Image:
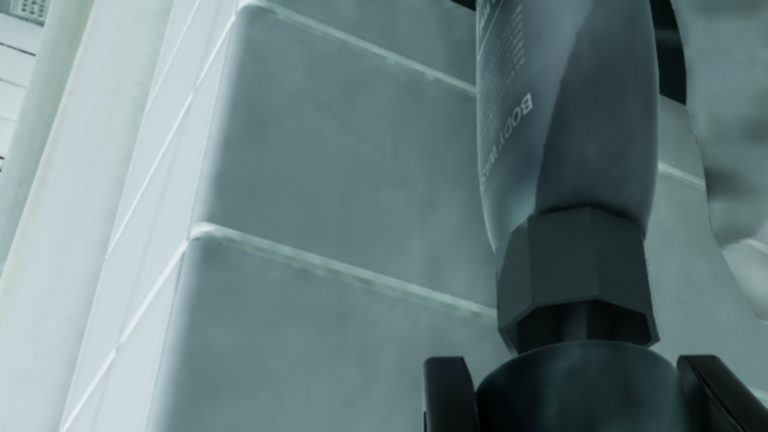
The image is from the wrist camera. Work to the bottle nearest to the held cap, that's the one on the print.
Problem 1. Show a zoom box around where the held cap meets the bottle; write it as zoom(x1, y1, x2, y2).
zoom(378, 42, 768, 432)
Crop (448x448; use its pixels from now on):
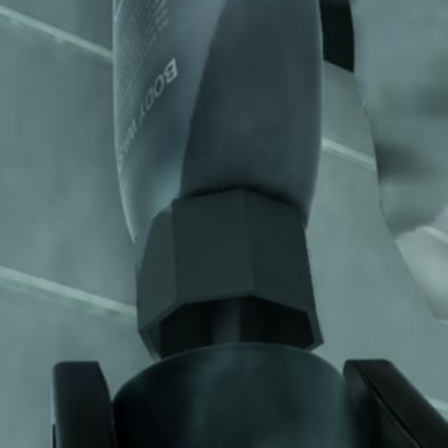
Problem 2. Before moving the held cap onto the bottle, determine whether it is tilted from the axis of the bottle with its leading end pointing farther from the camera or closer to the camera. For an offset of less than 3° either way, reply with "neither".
neither
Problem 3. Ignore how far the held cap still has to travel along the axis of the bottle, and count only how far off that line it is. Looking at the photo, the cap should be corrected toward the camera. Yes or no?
No
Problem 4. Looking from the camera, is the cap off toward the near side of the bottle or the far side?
Near side
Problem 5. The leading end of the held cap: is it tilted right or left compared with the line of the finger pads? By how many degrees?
1° left
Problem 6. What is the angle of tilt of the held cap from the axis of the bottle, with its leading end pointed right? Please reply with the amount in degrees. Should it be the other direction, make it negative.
-3
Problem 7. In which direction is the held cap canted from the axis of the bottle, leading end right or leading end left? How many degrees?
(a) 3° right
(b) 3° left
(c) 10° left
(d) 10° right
b
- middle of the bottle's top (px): (232, 337)
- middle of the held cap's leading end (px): (225, 394)
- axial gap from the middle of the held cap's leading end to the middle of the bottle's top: 14.8 mm
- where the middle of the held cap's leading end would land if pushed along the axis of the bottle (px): (217, 309)
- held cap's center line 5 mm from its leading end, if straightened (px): (228, 424)
